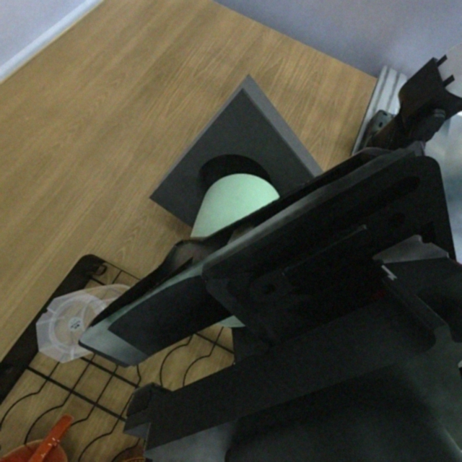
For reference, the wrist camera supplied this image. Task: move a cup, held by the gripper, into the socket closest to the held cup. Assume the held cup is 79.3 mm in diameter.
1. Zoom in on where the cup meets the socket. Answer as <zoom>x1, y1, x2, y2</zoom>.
<zoom>140, 110, 340, 310</zoom>
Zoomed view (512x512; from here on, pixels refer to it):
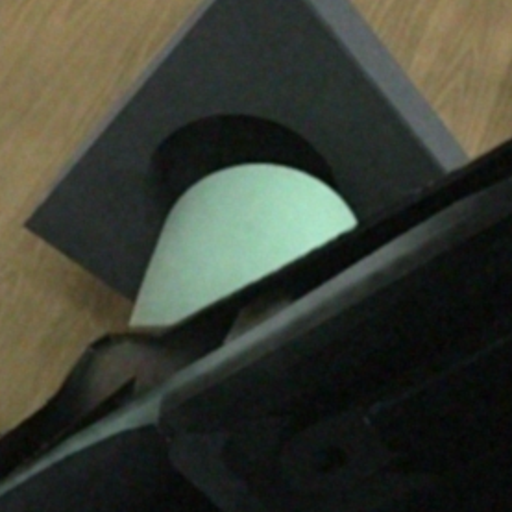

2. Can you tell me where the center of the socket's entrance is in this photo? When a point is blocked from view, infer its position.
(238, 209)

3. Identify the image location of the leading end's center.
(259, 260)

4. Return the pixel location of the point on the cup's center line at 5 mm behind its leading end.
(258, 267)

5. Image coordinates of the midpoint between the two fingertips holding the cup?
(206, 405)

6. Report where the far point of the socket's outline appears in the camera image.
(225, 279)

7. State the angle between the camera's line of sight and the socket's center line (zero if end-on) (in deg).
37

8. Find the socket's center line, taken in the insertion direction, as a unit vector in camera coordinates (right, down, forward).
[0.15, -0.73, 0.67]

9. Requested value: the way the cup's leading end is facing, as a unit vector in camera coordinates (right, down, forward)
[0.14, -0.61, 0.78]

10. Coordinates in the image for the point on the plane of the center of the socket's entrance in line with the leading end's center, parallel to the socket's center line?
(265, 226)

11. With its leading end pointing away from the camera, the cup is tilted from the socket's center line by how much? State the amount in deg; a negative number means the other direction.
9

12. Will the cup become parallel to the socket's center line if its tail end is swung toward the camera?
no

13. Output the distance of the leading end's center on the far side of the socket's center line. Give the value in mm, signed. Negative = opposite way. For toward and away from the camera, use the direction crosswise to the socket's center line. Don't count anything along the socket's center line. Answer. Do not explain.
6

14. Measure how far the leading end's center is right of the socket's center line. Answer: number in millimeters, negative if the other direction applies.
13
